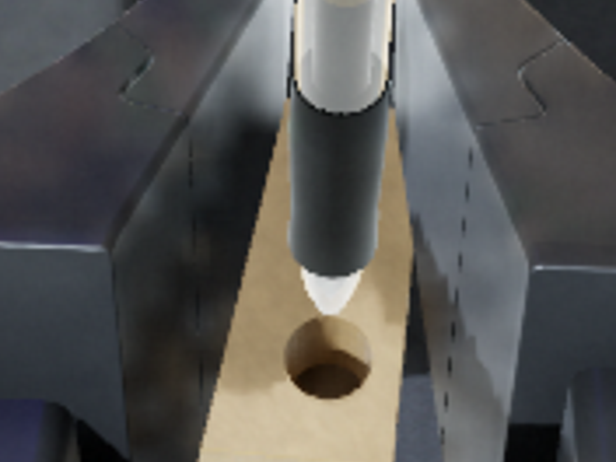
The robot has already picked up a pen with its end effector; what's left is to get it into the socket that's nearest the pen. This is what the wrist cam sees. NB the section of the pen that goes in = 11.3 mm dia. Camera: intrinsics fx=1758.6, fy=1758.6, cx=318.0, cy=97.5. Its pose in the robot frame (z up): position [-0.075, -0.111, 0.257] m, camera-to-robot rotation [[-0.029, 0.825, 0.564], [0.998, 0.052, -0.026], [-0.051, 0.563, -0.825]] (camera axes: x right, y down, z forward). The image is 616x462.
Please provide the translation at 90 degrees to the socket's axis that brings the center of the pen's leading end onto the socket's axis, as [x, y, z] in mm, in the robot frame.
[0.0, 0.0, 0.0]
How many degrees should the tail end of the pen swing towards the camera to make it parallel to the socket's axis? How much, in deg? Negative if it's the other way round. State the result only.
5
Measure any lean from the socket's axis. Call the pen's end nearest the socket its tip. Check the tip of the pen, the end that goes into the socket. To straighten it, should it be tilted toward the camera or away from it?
Away from it
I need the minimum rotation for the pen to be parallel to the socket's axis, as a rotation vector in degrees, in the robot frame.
[0, 5, 0]
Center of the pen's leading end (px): (329, 302)
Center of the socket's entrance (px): (328, 357)
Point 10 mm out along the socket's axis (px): (328, 332)
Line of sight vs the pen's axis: 27°
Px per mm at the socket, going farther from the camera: 6.5
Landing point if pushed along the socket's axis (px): (328, 357)
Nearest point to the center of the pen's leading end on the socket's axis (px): (329, 303)
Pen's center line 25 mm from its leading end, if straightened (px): (331, 226)
